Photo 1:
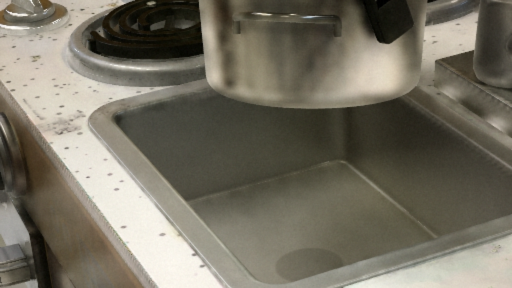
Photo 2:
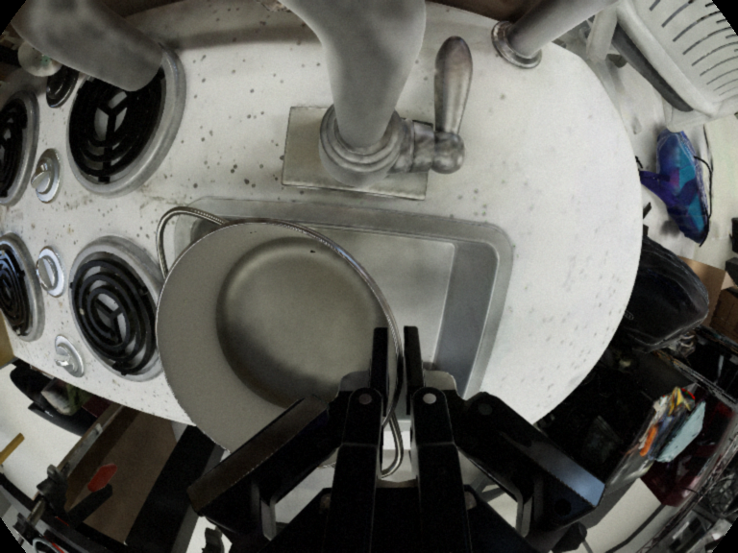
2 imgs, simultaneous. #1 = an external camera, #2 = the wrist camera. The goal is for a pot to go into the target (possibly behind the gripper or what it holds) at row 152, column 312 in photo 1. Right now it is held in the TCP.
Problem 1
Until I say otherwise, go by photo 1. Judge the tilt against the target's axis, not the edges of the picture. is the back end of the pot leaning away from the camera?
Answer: yes
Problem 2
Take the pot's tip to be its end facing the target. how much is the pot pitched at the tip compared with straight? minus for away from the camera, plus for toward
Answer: +12°
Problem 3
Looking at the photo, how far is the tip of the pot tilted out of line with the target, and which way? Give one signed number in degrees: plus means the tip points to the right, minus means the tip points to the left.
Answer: -3°
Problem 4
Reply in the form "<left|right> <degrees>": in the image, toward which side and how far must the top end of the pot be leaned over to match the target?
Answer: left 3
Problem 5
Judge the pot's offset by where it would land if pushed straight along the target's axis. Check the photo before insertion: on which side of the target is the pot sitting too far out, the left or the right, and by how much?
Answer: The right, 2.4 mm
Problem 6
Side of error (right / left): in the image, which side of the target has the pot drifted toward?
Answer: Right
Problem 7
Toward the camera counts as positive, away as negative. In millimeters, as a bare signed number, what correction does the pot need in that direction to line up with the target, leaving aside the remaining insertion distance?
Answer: 29.2
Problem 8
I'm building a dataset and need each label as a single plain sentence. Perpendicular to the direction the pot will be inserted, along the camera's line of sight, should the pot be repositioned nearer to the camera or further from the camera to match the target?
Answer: It should be repositioned nearer to the camera.
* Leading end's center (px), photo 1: [312, 90]
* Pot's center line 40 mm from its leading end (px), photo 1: [312, 18]
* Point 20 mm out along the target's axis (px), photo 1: [310, 119]
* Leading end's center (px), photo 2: [298, 328]
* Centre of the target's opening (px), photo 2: [337, 335]
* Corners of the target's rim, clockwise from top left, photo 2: [190, 214], [501, 244], [456, 419], [206, 400]
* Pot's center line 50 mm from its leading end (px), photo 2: [267, 354]
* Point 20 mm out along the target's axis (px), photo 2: [336, 348]
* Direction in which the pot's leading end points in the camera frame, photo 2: [0.08, -0.10, 0.99]
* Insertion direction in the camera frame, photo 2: [-0.07, -0.26, 0.96]
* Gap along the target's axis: 23.6 mm
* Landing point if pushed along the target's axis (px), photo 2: [303, 314]
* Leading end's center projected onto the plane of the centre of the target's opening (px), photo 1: [315, 128]
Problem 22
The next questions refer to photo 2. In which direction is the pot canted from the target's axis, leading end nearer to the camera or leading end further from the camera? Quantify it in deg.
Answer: Further, 7°
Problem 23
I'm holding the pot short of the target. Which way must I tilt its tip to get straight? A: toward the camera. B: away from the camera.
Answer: A
